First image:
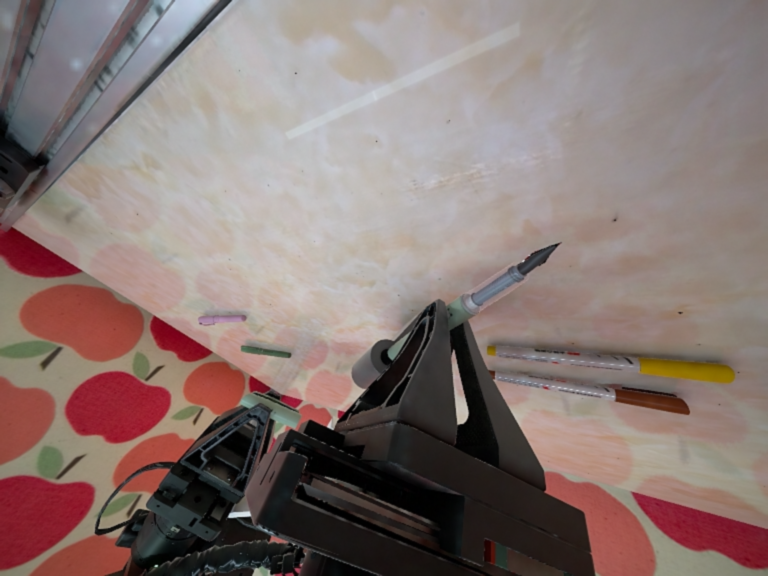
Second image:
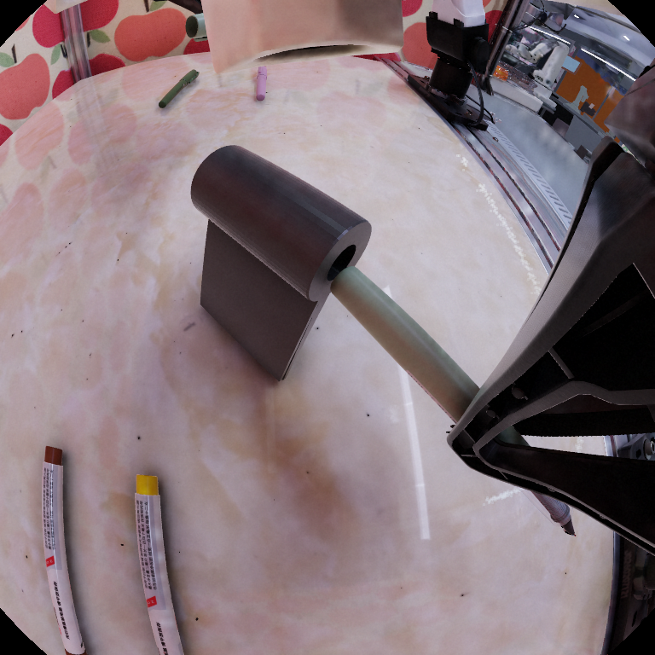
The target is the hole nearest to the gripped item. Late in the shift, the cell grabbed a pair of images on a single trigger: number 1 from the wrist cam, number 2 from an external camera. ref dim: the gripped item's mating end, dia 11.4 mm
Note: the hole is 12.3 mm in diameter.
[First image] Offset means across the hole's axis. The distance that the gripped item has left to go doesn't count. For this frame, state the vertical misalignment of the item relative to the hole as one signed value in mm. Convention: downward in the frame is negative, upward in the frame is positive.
+2 mm
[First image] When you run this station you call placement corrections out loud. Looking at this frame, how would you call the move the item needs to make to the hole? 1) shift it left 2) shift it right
1
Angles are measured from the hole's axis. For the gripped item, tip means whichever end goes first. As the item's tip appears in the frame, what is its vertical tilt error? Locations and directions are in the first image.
Tip tilted down
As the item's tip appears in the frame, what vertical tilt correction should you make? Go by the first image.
Tip tilted up
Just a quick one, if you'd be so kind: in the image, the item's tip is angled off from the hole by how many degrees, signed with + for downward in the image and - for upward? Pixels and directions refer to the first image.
+3°
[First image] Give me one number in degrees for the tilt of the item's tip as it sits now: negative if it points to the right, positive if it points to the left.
+6°
